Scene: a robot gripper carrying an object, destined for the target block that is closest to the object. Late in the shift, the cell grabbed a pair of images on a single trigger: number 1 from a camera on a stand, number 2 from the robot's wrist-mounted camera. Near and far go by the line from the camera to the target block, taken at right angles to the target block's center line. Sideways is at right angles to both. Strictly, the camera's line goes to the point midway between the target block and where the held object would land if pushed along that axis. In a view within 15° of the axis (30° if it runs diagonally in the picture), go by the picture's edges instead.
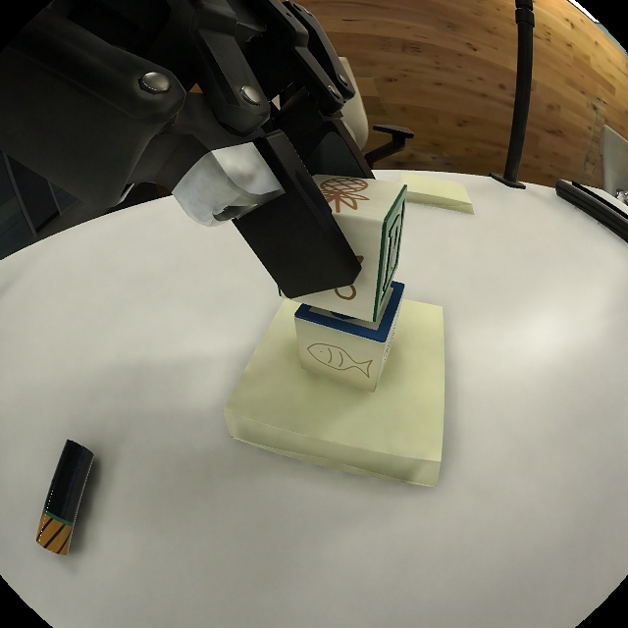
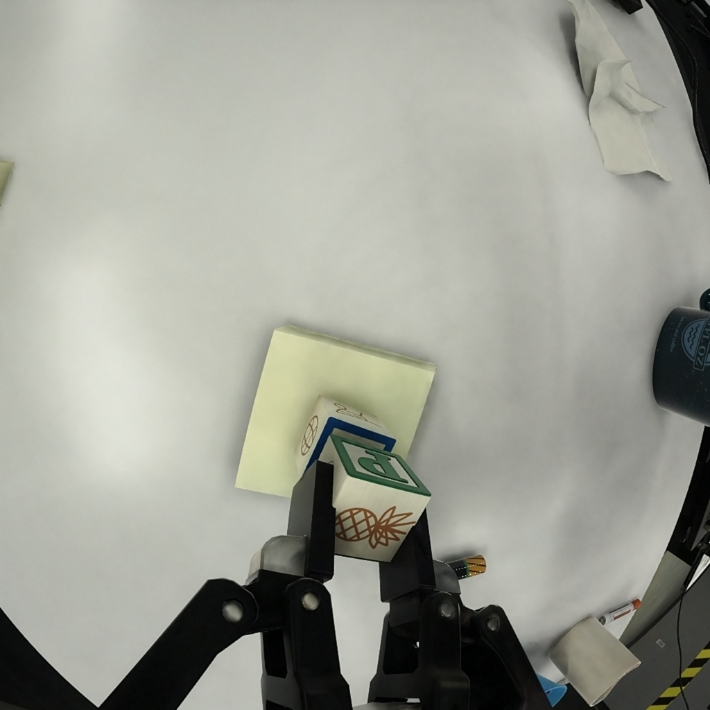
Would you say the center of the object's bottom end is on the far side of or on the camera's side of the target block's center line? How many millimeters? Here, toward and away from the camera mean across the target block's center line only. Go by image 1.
0.6 mm to the far side

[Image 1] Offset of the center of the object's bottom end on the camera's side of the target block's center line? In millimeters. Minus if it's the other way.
-0.6

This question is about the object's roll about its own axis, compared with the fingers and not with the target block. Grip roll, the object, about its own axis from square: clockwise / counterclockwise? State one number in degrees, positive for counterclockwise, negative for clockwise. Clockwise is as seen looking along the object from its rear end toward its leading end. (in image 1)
-0.1

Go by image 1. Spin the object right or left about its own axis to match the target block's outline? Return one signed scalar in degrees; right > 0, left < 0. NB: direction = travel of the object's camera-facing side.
0.1

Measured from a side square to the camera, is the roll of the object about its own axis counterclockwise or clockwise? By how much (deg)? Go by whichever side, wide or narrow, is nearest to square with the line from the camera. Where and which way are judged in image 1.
20.0° clockwise

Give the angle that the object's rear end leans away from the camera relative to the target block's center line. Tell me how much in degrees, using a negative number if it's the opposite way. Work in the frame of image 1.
-0.6
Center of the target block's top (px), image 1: [353, 297]
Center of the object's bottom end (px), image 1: [342, 280]
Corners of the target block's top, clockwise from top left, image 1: [329, 265], [405, 283], [386, 342], [292, 315]
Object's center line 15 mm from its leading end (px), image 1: [343, 238]
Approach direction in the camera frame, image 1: [0.05, 0.73, 0.68]
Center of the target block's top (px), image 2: [349, 461]
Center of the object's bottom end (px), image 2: [350, 478]
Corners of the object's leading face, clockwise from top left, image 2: [330, 432], [400, 455], [367, 516], [299, 499]
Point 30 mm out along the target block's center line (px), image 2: [369, 503]
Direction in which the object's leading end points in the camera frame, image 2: [-0.24, -0.19, 0.95]
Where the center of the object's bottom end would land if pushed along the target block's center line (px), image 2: [346, 470]
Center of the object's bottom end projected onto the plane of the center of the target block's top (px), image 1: [342, 296]

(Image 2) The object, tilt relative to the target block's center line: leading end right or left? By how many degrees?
0.4° left
